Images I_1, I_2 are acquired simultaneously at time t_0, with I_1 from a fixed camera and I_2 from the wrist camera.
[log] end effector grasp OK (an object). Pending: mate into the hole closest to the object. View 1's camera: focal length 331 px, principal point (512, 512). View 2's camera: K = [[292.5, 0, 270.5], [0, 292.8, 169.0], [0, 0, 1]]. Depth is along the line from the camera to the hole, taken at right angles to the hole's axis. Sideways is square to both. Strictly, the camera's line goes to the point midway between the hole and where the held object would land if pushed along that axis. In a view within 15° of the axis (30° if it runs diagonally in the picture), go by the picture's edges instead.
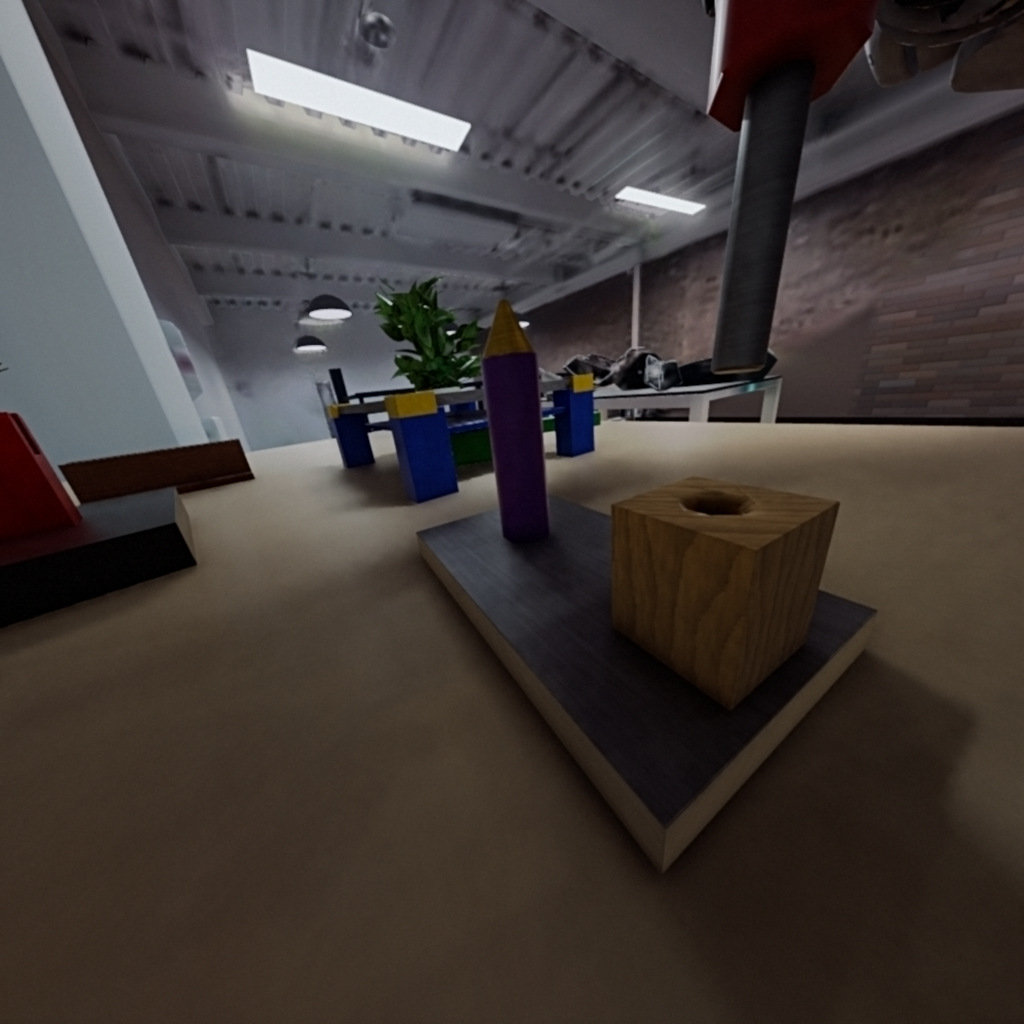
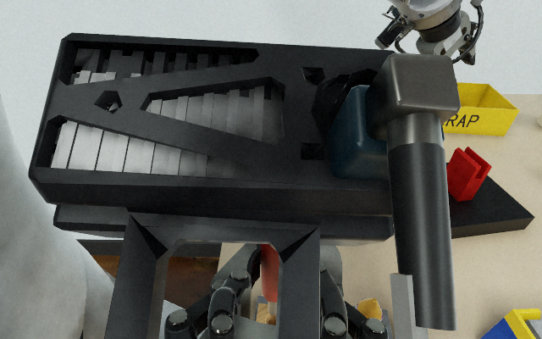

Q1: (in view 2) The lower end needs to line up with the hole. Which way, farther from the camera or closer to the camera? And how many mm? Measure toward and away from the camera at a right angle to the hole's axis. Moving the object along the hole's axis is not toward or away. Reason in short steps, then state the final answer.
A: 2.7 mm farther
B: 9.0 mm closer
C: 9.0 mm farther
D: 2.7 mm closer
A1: View 2: lower end at (272, 310), hole at (272, 320)
View 1: lower end at (736, 371), hole at (715, 502)
Let g be the gap along the axis, d the offset away from view 2's camera, and s the offset to the right in view 2
s ≈ 0.3 mm
In view 2 it looks 7.7 mm out along the axis: 0.4 g + 0.92 d = 7.7
In view 1 it looks 24.8 mm out along the axis: 0.94 g - 0.3 d + 0.14 s = 24.8
Solving: g = 25.5 mm, d = -2.7 mm
So: A
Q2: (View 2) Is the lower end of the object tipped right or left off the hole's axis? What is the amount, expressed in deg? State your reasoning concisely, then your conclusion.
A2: Lower end at (272, 310)
50 mm back along its center line: (274, 284)
If it were straight, that would be at (273, 279)
The difference has a component of 0.5 px right
At about 1.33 px/mm, that's 0.5 / 1.33 = 0.4 mm
Its back end leans asin(0.4 / 50) = 0° that way
So: 0°
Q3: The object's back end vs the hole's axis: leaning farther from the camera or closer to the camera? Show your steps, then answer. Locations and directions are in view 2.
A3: If it were straight, the object would be seen about 25° from end-on
It's seen about 20° from end-on
Its back end leans 25 - 20 = 5° closer to the camera, so its lower end points farther from the camera
So: Closer
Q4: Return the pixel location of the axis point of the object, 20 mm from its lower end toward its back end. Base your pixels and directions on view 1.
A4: (755, 244)
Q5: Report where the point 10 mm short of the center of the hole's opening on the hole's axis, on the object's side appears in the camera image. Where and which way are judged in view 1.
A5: (721, 455)
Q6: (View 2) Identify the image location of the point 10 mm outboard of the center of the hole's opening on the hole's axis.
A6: (272, 315)
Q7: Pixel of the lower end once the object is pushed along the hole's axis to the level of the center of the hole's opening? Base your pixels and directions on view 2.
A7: (272, 323)
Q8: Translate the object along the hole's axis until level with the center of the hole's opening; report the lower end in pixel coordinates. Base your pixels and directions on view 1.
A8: (721, 499)
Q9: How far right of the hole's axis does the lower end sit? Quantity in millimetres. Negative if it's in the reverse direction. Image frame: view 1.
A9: 0.9
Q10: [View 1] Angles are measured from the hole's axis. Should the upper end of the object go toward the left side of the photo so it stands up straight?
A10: Yes
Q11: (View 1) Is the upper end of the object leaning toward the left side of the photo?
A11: No
